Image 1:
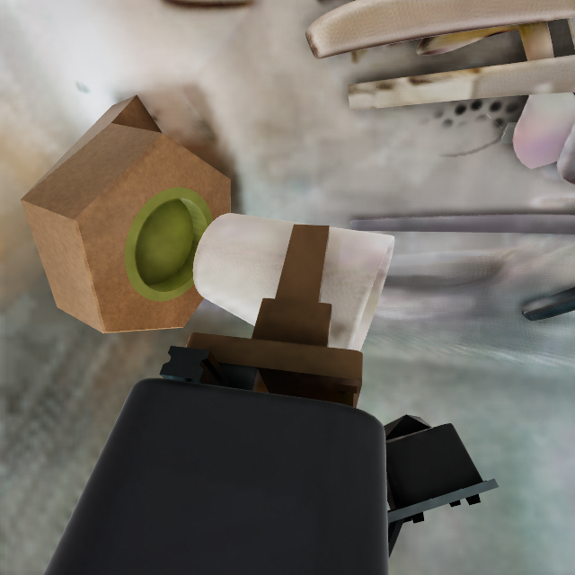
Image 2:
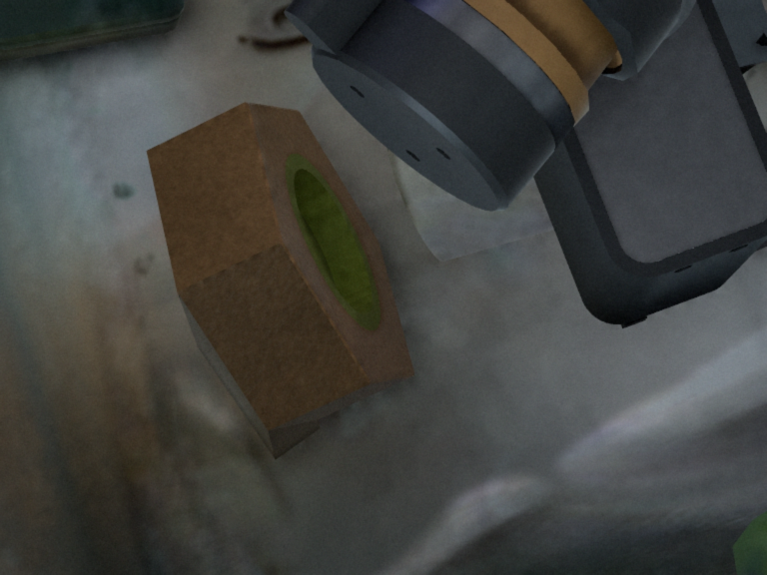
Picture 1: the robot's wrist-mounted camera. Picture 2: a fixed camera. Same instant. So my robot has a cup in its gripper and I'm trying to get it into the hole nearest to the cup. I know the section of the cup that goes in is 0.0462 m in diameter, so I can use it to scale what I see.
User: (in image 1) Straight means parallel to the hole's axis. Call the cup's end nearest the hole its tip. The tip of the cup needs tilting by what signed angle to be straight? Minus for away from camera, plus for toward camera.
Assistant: -3°
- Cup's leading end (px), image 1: (221, 256)
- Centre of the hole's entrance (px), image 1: (175, 246)
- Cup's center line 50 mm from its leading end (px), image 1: (314, 288)
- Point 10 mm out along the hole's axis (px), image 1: (190, 251)
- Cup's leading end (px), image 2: (416, 197)
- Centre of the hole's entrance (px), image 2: (333, 241)
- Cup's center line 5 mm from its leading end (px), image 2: (430, 191)
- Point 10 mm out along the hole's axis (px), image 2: (361, 228)
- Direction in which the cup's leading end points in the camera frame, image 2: [-0.90, 0.38, 0.21]
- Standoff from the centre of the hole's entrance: 29.5 mm
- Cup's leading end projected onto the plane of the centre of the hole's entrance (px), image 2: (333, 236)
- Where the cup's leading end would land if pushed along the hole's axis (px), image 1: (177, 241)
